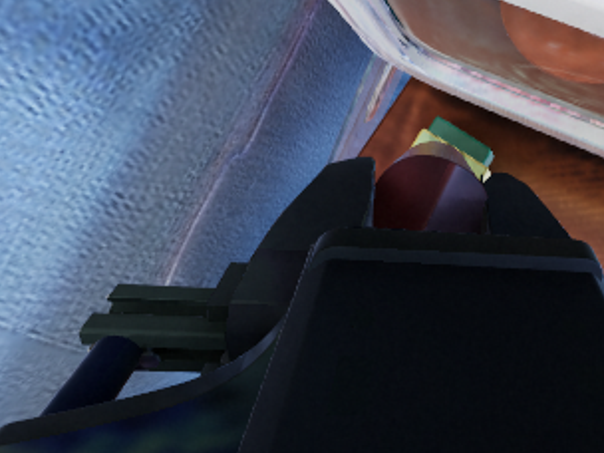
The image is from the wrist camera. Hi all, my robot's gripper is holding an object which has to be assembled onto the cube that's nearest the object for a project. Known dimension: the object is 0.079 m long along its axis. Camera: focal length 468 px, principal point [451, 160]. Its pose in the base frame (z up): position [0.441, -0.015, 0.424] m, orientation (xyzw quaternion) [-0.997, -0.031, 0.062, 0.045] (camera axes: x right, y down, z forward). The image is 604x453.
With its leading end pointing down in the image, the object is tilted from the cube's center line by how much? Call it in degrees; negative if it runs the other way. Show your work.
Leading end at [432, 178]
50 mm back along its center line: [429, 201]
If it were straight, that would be at [402, 167]
The difference has a component of 34.4 px down in the image
At about 3.9 px/mm, that's 34.4 / 3.9 = 8.8 mm
Its rear end leans asin(8.8 / 50) = 10° that way, so its leading end points up in the image
Final answer: -10

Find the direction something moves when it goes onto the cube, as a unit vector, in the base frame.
[0.00, 0.00, -1.00]

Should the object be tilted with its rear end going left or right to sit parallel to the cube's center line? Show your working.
Leading end at [432, 178]
50 mm back along its center line: [429, 201]
If it were straight, that would be at [402, 167]
The difference has a component of 27.0 px right
At about 3.84 px/mm, that's 27.0 / 3.84 = 7.0 mm
Its rear end leans asin(7.0 / 50) = 8° that way, so its leading end points left
Final answer: left

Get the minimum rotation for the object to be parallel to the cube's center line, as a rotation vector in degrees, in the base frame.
[-10, -9, 0]

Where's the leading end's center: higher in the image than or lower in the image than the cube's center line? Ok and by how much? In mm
higher, 0.3 mm

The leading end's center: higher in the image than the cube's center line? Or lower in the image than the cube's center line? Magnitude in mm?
higher, 0.3 mm

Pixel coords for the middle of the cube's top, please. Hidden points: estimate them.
[435, 180]

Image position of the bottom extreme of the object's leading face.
[432, 215]

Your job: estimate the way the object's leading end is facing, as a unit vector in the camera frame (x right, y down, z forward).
[-0.02, -0.08, 1.00]

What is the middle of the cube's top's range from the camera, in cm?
17.5 cm

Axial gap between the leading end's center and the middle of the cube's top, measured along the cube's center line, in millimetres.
Hard to tell from nearly end-on: about 0 to 10 mm. A look from the side would help.

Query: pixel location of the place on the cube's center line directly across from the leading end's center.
[432, 179]

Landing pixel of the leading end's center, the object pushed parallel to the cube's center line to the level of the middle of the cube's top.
[435, 179]

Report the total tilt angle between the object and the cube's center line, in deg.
13 degrees
